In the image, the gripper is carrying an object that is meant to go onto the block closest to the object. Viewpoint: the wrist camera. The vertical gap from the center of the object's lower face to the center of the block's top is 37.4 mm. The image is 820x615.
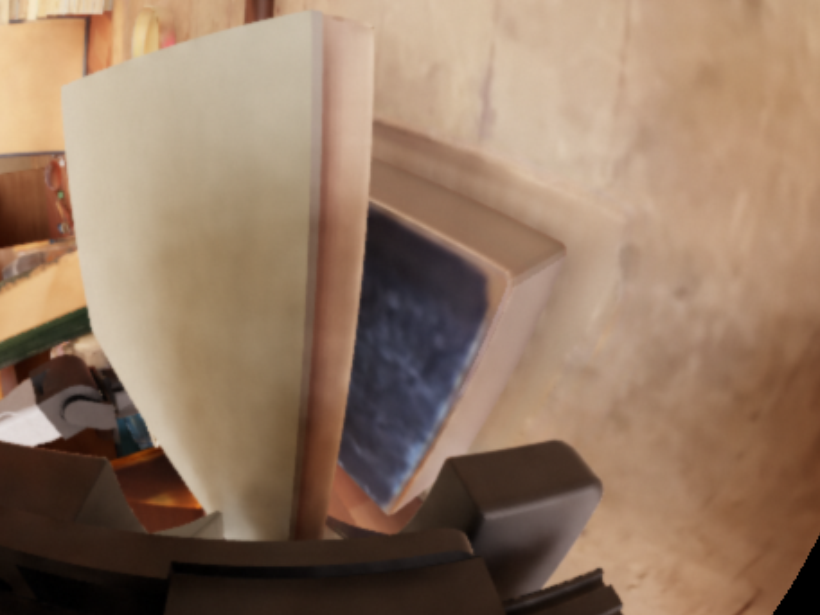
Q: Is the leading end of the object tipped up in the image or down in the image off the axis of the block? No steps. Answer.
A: up
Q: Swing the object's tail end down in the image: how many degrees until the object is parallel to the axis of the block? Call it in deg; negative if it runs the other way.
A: -2
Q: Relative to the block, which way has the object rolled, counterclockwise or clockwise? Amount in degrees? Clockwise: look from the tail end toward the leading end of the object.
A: counterclockwise, 8°
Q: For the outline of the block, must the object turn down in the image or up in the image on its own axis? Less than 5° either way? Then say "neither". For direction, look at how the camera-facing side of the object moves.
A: down
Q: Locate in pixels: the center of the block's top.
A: (233, 253)
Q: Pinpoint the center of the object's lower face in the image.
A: (154, 270)
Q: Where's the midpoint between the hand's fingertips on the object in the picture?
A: (265, 521)
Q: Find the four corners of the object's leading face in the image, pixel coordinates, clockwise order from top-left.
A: (82, 84), (376, 22), (313, 588), (110, 325)
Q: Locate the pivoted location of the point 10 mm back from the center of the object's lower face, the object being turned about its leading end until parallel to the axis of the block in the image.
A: (131, 275)
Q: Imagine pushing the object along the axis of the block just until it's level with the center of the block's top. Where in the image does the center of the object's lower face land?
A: (232, 255)
